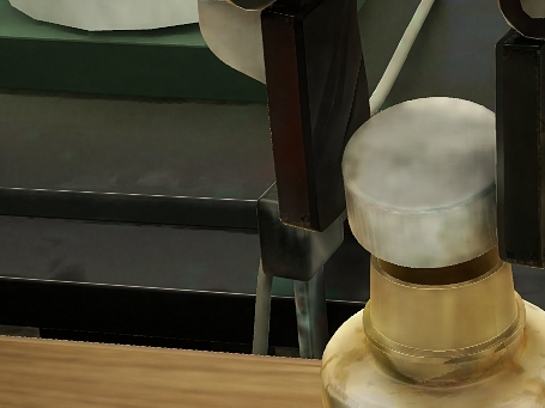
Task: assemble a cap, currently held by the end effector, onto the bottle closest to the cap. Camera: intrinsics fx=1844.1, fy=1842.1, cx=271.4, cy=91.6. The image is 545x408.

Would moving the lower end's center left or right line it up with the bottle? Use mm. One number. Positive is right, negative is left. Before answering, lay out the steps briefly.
Lower end at [435, 206], bottle at [439, 251]
Gap along the axis ≈ 9.2 mm
Pushed straight on, it lands at [439, 257]
Its miss has a component of 0.5 px left
Scale that way ≈ 6.26 px/mm
Offset = 0.5 / 6.26 = 0.1 mm
Answer: 0.1

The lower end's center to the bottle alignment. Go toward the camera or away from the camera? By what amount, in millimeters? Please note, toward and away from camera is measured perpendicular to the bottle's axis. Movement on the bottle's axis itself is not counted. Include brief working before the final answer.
Lower end at [435, 206], bottle at [439, 251]
Gap along the axis ≈ 9.2 mm
Pushed straight on, it lands at [439, 257]
Its miss has a component of 5.7 px toward the camera
Scale that way ≈ 3.14 px/mm
Offset = 5.7 / 3.14 = 1.8 mm
Answer: Away, 1.8 mm

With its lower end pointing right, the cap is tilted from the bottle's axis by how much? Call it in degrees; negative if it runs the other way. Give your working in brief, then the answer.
Lower end at [435, 206]
10 mm back along its center line: [427, 160]
If it were straight, that would be at [431, 150]
The difference has a component of 4.9 px left
At about 6.48 px/mm, that's 4.9 / 6.48 = 0.8 mm
Its top leans asin(0.8 / 10) = 5° that way, so its lower end points right
Answer: 5

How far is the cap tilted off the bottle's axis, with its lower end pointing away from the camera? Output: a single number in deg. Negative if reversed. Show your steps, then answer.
Lower end at [435, 206]
10 mm back along its center line: [427, 160]
If it were straight, that would be at [431, 150]
The difference has a component of 7.4 px toward the camera
At about 2.93 px/mm, that's 7.4 / 2.93 = 2.5 mm
Its top leans asin(2.5 / 10) = 14° that way, so its lower end points away from the camera
Answer: 14
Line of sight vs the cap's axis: 47 deg
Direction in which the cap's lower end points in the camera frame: [0.18, 0.76, 0.62]
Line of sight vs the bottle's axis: 60 deg
